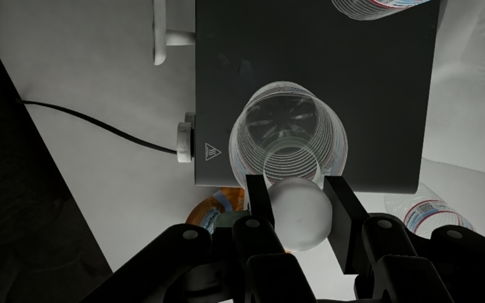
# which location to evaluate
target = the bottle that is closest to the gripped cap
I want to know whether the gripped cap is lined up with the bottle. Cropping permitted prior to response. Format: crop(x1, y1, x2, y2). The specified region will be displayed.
crop(230, 110, 390, 270)
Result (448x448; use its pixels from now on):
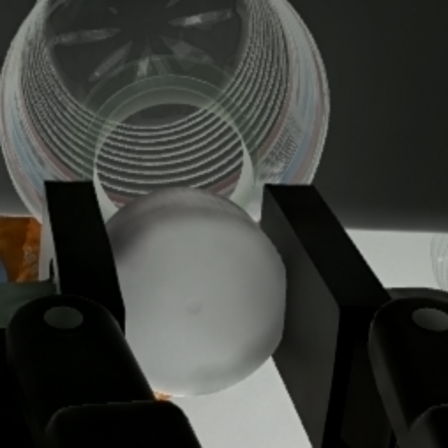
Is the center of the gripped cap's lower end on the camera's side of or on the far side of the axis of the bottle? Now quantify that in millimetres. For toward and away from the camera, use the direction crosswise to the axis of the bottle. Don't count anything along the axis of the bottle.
far side, 11.2 mm
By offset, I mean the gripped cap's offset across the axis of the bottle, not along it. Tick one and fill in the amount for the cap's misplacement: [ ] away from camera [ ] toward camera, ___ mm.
Away from camera, 11.2 mm
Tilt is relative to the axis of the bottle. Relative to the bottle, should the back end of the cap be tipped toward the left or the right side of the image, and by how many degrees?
Toward the left side, 8 degrees
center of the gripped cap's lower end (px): (178, 280)
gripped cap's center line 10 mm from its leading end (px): (192, 303)
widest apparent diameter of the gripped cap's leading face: 192 px
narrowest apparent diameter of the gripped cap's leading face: 181 px
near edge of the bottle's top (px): (157, 76)
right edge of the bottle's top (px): (258, 150)
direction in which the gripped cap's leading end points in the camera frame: [-0.06, -0.17, 0.98]
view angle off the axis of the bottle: 15°
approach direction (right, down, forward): [0.07, -0.22, 0.97]
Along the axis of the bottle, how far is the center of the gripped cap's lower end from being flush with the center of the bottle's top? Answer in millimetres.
Unclear when looking along the axis: probably 19 to 39 mm. A side view would help.
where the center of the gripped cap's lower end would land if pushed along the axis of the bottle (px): (172, 230)
